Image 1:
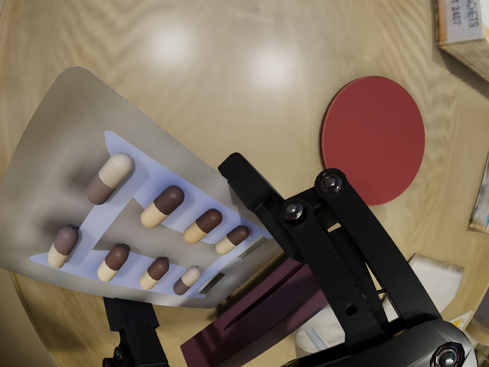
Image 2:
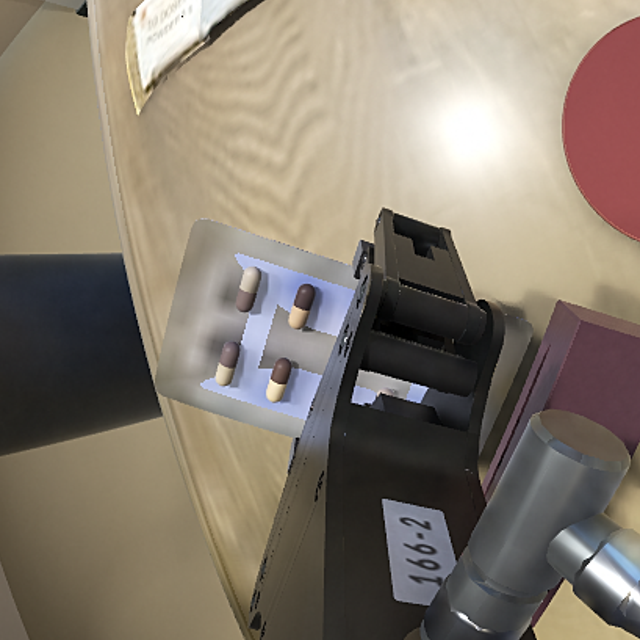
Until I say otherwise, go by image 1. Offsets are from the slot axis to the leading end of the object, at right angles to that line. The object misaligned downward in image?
No
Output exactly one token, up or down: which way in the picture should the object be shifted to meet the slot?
down
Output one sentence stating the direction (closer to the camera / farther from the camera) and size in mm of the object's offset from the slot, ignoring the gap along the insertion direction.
The object is 7 mm farther from the camera.
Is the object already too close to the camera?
No
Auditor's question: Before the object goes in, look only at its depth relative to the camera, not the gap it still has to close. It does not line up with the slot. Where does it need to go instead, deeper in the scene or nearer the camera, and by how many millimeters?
Nearer the camera, 7 mm
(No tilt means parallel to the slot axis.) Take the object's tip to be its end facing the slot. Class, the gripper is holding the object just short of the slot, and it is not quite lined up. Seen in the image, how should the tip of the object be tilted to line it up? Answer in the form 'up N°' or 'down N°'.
down 3°
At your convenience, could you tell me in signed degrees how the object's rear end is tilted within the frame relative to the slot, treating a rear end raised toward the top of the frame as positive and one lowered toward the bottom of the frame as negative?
-3°
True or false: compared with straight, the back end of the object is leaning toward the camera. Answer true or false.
true
